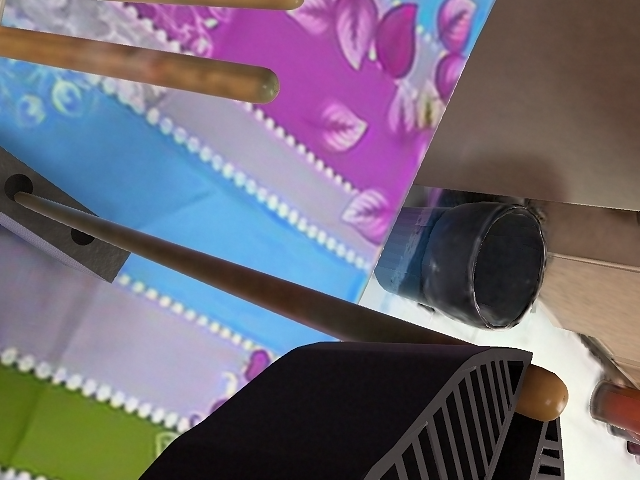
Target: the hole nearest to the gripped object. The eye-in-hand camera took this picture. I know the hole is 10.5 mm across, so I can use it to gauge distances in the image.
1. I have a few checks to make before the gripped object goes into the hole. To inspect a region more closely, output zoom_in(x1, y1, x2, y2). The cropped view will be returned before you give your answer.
zoom_in(0, 140, 100, 240)
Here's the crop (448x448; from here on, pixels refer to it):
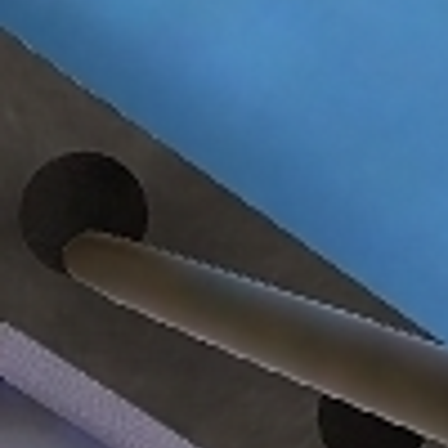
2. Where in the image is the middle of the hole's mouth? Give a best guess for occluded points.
(84, 214)
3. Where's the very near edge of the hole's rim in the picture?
(20, 199)
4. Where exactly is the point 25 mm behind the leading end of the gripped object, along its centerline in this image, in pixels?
(181, 291)
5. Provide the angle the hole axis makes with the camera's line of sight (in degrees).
20
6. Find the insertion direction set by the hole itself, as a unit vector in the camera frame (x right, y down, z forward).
[-0.65, -0.13, 0.75]
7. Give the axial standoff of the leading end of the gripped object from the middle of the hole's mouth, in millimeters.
2.1
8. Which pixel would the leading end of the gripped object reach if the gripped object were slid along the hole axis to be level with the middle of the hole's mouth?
(73, 252)
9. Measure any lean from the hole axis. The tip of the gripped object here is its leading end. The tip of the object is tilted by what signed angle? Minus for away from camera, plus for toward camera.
-2°
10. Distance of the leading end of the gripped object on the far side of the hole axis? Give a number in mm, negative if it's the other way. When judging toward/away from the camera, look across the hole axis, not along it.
-0.1
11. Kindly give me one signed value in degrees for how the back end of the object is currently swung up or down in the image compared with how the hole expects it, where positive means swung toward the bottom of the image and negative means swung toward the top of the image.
+2°
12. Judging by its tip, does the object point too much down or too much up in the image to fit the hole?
up
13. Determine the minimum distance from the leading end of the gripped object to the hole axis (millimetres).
3.2
